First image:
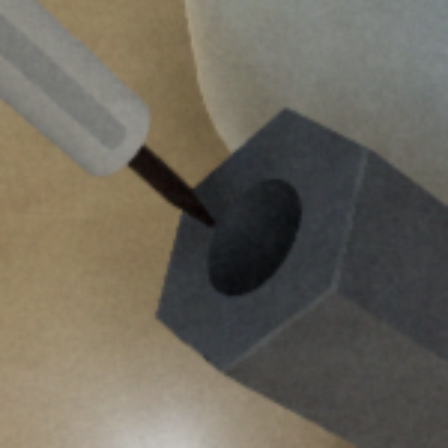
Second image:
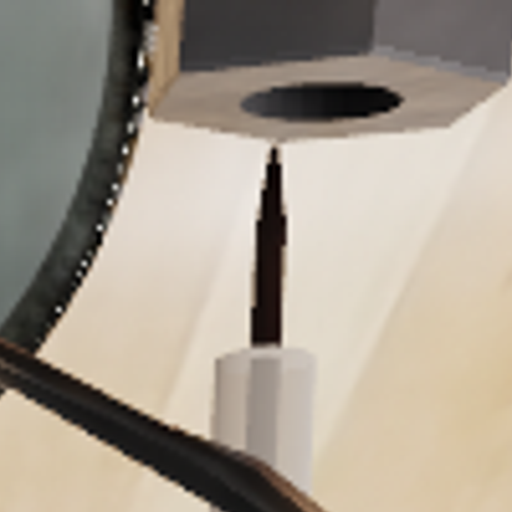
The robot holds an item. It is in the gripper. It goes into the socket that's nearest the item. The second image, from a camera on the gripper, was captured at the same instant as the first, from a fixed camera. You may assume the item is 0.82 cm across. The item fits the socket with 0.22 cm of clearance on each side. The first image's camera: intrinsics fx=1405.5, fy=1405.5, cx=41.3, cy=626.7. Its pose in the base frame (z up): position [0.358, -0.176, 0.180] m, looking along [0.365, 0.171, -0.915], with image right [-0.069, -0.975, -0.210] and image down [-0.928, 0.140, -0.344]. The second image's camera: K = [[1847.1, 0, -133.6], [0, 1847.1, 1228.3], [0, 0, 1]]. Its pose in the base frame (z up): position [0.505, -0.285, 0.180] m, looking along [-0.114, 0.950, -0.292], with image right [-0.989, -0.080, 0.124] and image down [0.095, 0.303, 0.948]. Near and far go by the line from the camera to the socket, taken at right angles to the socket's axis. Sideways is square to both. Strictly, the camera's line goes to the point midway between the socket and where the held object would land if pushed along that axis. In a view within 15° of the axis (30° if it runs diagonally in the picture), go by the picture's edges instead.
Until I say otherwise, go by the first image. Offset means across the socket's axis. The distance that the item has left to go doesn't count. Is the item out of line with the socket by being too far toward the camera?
No
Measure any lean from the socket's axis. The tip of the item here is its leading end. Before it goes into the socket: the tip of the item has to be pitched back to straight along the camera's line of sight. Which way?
Toward the lens
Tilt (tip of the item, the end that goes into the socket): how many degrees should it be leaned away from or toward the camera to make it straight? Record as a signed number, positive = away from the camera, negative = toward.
-5°
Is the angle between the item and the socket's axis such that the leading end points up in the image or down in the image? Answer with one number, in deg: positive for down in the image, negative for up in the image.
7
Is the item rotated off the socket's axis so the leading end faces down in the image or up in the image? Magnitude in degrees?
7° down
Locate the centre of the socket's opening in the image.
[252, 237]
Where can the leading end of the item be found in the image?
[212, 223]
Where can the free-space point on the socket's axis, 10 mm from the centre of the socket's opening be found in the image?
[183, 193]
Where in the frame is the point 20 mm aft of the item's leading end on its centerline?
[89, 113]
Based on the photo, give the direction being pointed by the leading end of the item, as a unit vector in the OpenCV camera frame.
[0.65, 0.31, 0.69]
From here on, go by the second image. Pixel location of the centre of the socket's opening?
[320, 103]
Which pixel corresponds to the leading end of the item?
[274, 146]
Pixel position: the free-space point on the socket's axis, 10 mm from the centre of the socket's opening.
[307, 246]
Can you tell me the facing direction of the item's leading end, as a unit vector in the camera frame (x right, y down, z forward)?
[0.01, -0.98, -0.18]
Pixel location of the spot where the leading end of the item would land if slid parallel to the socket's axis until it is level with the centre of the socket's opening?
[277, 110]
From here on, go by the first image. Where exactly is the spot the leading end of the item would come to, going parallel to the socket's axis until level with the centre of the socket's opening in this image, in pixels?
[228, 234]
